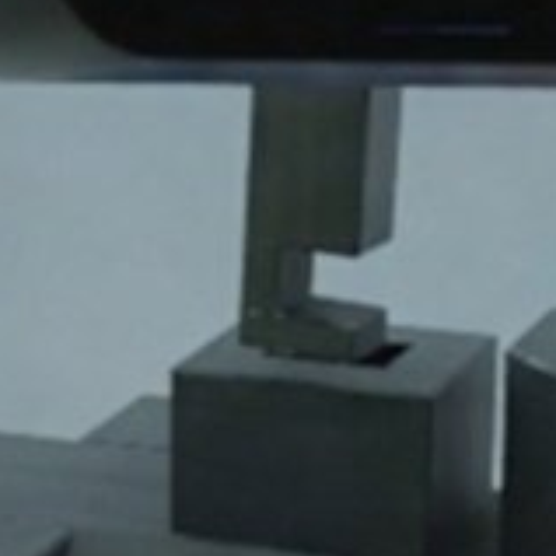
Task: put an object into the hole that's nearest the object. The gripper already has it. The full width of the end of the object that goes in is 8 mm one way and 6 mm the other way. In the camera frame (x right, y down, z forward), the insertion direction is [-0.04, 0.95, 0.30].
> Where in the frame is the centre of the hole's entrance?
[338, 350]

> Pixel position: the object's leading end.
[311, 345]

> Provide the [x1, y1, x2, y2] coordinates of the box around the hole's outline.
[258, 331, 415, 369]

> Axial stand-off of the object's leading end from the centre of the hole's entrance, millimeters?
3 mm

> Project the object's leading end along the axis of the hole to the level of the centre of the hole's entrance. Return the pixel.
[311, 386]

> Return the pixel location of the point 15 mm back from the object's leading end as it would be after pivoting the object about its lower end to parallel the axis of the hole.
[314, 114]

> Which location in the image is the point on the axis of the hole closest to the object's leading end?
[338, 310]

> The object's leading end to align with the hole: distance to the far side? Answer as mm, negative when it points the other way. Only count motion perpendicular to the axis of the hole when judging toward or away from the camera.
9

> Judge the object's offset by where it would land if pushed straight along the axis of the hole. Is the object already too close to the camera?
Yes

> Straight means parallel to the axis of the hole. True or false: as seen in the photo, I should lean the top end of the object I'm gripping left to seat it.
True

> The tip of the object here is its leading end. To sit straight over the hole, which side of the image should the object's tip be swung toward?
Right

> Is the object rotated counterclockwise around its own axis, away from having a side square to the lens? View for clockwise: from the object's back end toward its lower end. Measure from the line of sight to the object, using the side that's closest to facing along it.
no

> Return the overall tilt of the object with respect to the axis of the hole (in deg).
2.8 degrees
